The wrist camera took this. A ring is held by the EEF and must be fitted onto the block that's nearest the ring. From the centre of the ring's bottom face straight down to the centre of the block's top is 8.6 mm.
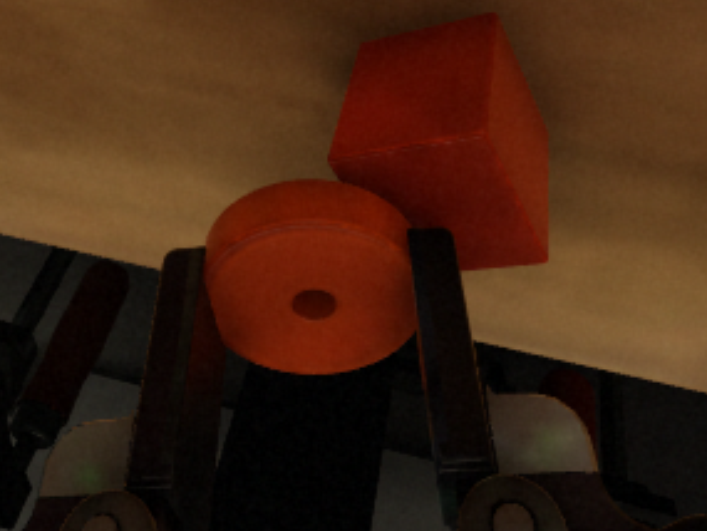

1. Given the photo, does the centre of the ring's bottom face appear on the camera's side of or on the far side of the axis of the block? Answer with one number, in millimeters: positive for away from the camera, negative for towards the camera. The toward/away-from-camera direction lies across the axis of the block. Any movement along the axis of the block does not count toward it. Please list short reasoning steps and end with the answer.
Leading end at [311, 257], block at [437, 214]
Gap along the axis ≈ 8.6 mm
Pushed straight on, it lands at [322, 218]
Its miss has a component of 31.9 px away from the camera
Scale that way ≈ 3.63 px/mm
Offset = 31.9 / 3.63 = 8.8 mm
Answer: 8.8

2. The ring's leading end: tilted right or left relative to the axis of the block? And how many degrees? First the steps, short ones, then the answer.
Leading end at [311, 257]
10 mm back along its center line: [311, 304]
If it were straight, that would be at [297, 307]
The difference has a component of 13.2 px right
At about 6.19 px/mm, that's 13.2 / 6.19 = 2.1 mm
Its rear end leans asin(2.1 / 10) = 12° that way, so its leading end points left
Answer: left, 12 degrees

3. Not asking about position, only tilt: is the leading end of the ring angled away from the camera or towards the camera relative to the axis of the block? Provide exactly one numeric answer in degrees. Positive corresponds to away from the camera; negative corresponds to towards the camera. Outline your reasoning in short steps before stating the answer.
If it were straight, the ring would be seen about 55° from end-on
It's seen about 47° from end-on
Its rear end leans 55 - 47 = 8° towards the camera, so its leading end points away from the camera
Answer: 8
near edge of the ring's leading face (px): [321, 176]
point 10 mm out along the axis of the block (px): [430, 262]
